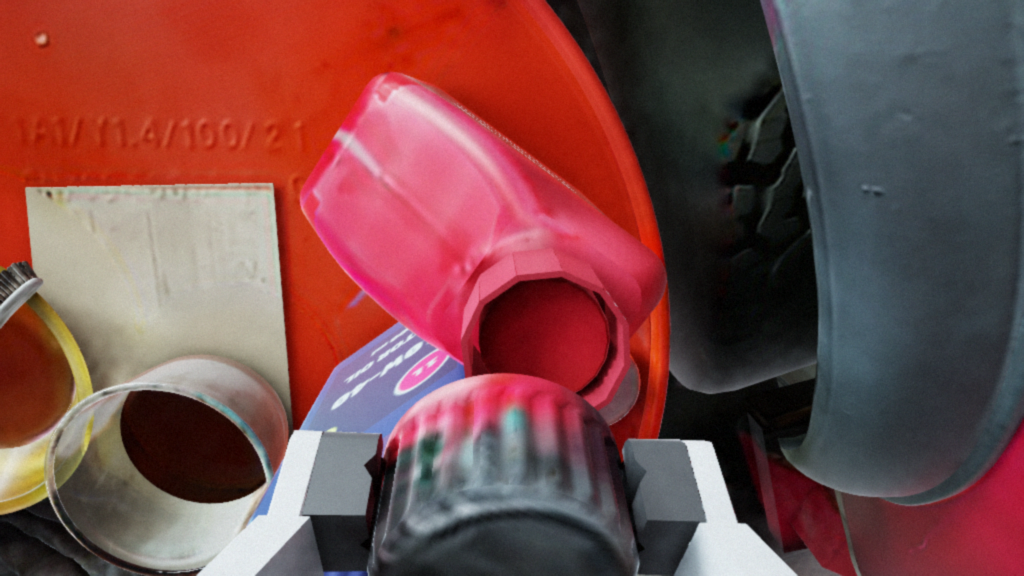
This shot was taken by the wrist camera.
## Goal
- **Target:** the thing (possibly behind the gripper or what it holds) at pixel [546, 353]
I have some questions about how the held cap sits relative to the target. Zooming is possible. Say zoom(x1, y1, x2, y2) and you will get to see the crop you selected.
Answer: zoom(260, 76, 760, 576)
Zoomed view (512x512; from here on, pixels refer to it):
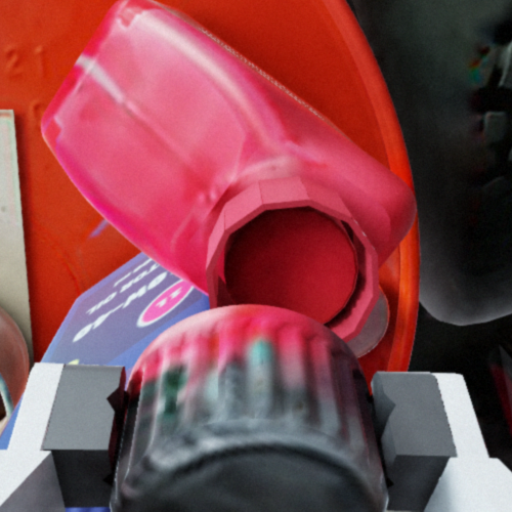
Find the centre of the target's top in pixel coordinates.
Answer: [293, 284]
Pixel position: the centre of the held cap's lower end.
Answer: [247, 407]
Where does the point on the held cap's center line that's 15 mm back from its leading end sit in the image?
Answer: [249, 470]
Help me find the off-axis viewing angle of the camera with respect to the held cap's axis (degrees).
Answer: 41°
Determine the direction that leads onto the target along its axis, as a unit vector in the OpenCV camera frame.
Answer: [-0.04, -0.28, 0.96]
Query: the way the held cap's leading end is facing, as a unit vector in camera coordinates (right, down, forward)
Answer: [-0.03, -0.42, 0.90]
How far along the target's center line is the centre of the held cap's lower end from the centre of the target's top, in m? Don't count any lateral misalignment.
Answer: 0.027 m
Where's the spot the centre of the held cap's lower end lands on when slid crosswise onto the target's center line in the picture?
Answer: [306, 340]
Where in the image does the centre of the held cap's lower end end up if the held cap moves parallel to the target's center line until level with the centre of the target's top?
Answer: [244, 340]
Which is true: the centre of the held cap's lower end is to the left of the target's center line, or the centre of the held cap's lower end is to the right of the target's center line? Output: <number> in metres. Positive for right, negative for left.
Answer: -0.012
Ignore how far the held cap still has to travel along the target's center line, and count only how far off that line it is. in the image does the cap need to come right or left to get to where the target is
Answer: right
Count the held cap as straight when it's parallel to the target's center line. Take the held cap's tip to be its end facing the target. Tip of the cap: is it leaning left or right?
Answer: Right.
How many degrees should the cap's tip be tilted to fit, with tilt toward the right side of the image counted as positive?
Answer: -2°
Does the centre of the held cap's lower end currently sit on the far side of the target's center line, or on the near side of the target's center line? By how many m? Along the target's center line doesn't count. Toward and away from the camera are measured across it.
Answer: far side, 0.012 m
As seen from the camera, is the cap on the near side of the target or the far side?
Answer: far
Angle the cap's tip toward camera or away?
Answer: away
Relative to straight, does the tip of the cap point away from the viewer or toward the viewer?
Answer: toward
